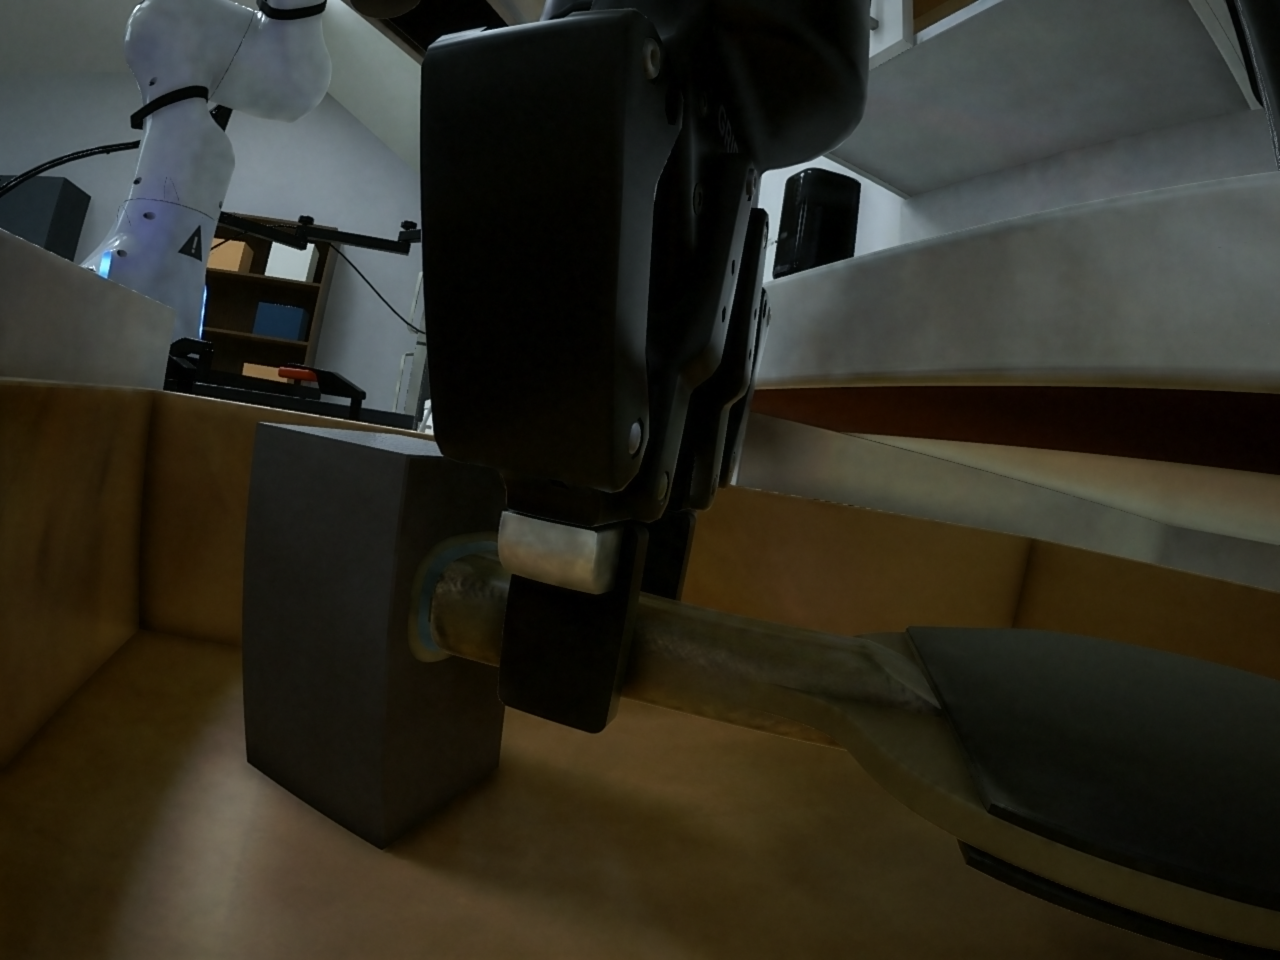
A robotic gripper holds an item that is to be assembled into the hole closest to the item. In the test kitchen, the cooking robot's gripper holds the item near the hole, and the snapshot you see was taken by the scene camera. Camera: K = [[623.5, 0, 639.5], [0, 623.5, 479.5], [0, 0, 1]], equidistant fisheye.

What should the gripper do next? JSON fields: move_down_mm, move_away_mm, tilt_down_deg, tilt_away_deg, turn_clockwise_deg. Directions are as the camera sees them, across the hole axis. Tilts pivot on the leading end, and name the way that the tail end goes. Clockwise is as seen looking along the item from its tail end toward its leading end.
{"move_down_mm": -0.3, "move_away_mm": 0.1, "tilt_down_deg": 1, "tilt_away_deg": 0, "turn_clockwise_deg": 0}

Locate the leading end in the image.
(469, 596)

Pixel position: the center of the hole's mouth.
(466, 594)

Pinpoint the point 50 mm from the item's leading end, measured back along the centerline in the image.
(681, 654)

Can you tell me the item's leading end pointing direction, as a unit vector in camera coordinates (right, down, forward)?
[-0.94, -0.17, 0.30]

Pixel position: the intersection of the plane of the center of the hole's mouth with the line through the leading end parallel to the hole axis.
(466, 595)
